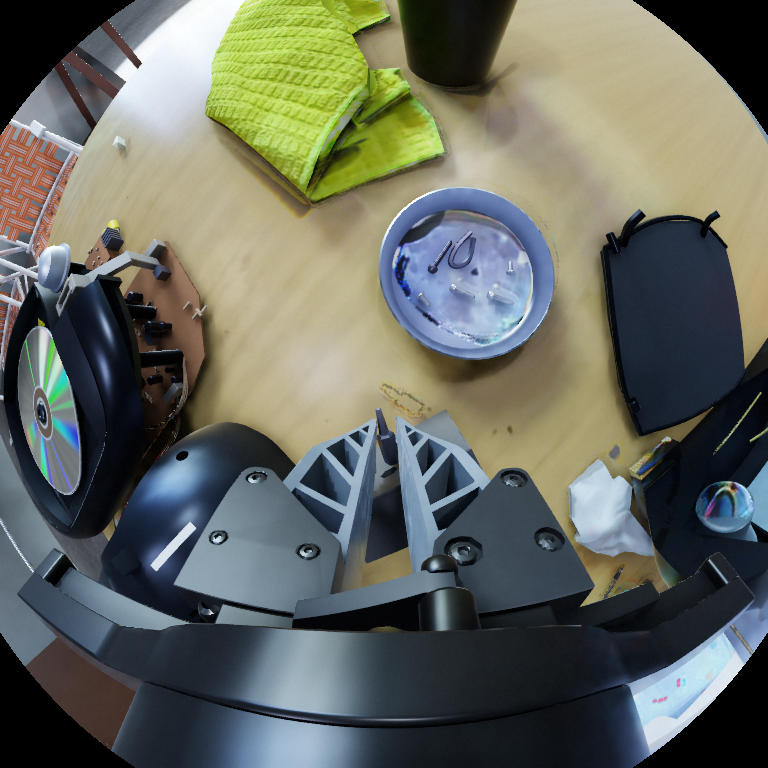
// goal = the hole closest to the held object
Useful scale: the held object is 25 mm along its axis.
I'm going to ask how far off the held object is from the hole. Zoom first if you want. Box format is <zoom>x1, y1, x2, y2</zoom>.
<zoom>330, 360, 460, 490</zoom>
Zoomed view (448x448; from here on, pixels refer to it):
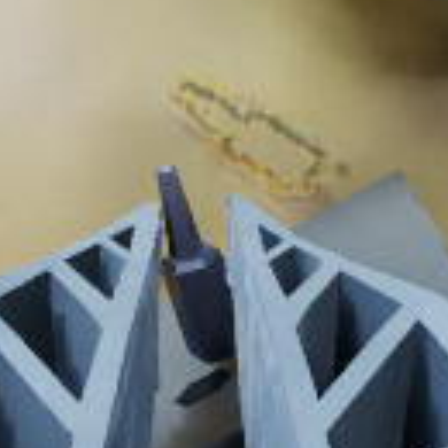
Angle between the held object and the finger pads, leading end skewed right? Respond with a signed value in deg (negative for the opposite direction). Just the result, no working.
16
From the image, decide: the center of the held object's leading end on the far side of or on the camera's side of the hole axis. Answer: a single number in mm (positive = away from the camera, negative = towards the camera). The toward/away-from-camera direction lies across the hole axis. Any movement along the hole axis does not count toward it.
1.4
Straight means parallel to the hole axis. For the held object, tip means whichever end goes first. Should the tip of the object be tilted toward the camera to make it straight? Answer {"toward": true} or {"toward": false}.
{"toward": true}
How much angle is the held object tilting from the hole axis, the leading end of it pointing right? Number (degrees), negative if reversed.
-11
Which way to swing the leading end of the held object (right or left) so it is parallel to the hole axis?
Right
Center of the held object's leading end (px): (220, 350)
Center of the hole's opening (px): (203, 387)
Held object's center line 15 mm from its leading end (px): (184, 242)
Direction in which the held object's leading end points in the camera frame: [0.28, 0.91, 0.31]
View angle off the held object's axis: 58°
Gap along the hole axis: 2.4 mm
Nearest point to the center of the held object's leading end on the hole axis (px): (193, 370)
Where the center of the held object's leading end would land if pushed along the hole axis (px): (230, 366)
